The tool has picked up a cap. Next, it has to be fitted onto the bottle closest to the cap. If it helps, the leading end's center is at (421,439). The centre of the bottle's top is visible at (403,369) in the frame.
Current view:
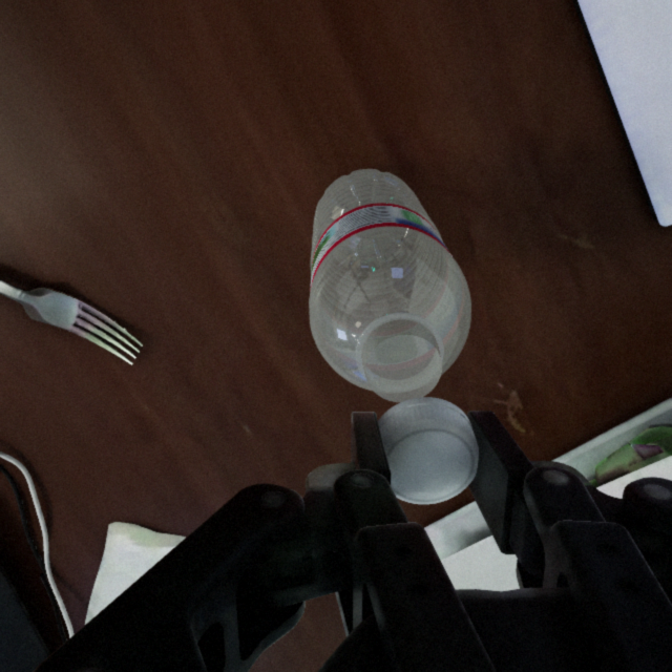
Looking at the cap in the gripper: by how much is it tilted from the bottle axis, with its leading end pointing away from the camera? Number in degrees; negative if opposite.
-1.3
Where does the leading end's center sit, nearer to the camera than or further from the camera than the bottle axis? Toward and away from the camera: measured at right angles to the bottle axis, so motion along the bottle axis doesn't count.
Further
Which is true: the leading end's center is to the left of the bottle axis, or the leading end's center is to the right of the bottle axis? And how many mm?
0.2 mm right
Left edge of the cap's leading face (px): (372,451)
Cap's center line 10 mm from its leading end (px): (427,462)
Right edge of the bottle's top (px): (442,360)
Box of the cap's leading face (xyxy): [370, 396, 472, 480]
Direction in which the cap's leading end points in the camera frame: [-0.03, -0.44, 0.90]
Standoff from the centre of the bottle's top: 27.3 mm
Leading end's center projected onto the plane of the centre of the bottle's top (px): (409,390)
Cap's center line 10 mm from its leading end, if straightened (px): (427,461)
